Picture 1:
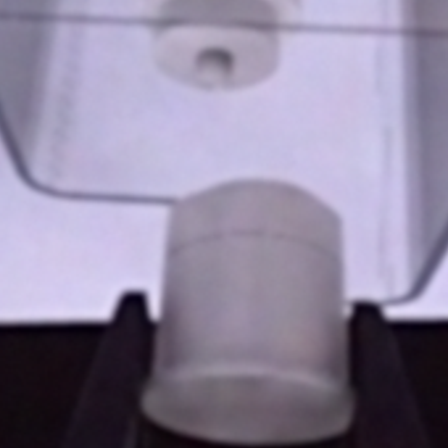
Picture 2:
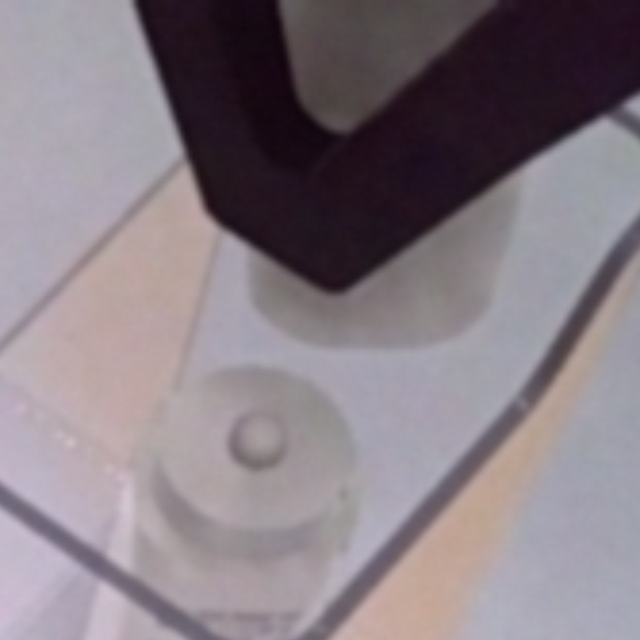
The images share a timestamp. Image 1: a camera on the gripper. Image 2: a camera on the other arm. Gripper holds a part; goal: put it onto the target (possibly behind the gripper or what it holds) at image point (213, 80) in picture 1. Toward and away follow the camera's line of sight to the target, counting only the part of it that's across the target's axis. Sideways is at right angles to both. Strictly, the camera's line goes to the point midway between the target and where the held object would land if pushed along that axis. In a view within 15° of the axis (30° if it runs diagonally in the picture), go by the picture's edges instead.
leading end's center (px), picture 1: (254, 224)
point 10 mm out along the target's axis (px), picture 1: (209, 141)
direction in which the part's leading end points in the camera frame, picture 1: [0.07, -0.85, 0.53]
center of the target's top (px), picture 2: (263, 424)
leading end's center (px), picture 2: (368, 253)
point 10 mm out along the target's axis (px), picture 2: (283, 364)
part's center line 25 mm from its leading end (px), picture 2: (409, 50)
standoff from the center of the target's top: 22 mm
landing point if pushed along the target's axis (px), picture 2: (320, 388)
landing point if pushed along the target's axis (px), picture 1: (260, 88)
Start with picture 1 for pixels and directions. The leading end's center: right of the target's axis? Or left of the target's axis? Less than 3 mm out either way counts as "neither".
right
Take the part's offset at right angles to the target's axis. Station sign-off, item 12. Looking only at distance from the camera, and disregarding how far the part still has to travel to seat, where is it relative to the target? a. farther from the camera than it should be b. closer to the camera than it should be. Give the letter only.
a
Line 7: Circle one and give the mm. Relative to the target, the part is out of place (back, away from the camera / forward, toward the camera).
Back, away from the camera, 2 mm
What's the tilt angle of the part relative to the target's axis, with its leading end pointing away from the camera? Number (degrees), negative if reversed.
6.3
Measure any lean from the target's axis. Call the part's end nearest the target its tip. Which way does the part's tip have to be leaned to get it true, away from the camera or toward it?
Toward
